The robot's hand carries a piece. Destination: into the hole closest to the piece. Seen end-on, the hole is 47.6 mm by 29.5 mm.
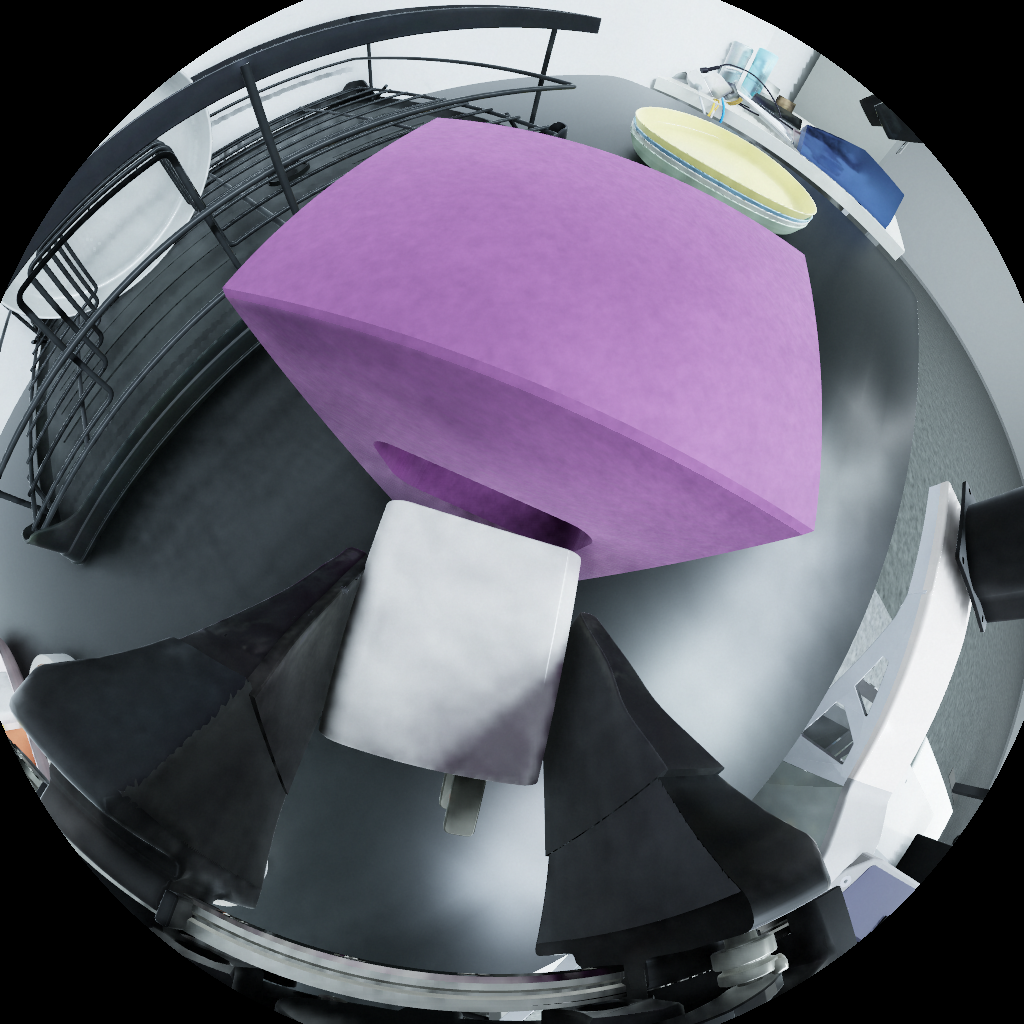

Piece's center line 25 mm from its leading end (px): [452, 646]
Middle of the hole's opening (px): [479, 503]
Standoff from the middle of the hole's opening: 0.67 cm
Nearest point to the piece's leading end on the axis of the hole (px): [466, 531]

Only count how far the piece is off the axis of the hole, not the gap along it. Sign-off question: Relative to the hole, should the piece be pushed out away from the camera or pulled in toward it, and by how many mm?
In toward the camera, 11.5 mm

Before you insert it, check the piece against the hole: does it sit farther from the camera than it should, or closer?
Farther
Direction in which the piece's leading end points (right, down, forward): [0.22, -0.88, 0.42]
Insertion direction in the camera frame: [0.40, -0.89, 0.23]
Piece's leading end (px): [479, 544]

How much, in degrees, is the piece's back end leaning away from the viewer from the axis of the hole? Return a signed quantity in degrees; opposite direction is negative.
-12.5

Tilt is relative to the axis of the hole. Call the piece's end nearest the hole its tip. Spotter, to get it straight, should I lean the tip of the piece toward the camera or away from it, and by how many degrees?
Toward the camera, 12.5°

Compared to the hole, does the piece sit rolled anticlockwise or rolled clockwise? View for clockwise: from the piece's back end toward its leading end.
Clockwise
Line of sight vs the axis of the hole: 77.7°

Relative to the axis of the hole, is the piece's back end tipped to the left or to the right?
Right
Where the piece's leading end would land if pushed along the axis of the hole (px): [491, 519]
